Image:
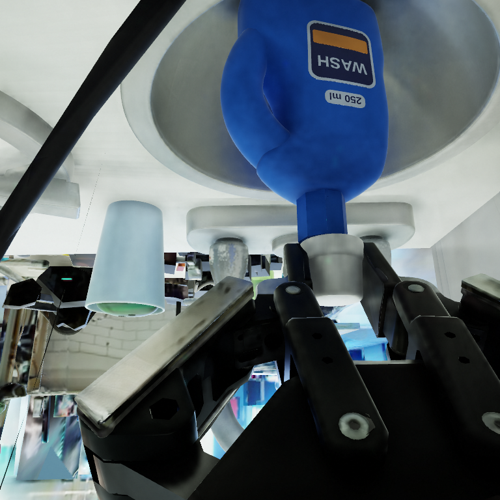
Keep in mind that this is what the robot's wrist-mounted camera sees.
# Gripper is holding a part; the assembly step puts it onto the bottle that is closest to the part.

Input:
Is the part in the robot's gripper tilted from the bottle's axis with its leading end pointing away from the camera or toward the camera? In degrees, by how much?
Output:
Away, 2°
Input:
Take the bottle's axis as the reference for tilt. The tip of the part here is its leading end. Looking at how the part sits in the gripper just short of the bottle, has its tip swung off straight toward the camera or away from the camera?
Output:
Its tip has swung 2° away from the camera.
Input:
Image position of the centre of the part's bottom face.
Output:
(330, 245)
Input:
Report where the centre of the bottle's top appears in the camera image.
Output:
(323, 242)
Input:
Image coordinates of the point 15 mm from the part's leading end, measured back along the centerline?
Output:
(333, 280)
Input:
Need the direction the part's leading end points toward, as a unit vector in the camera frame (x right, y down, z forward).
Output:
[0.00, -0.94, 0.34]
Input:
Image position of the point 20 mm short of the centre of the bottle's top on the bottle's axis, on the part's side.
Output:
(326, 290)
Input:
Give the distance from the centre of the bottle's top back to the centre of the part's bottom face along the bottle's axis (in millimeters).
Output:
1 mm
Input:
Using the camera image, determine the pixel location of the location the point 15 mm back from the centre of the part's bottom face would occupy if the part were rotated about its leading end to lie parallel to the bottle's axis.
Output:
(333, 281)
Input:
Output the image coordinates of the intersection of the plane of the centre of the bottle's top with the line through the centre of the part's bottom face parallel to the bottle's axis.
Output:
(330, 241)
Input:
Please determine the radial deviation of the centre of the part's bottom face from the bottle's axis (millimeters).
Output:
3 mm
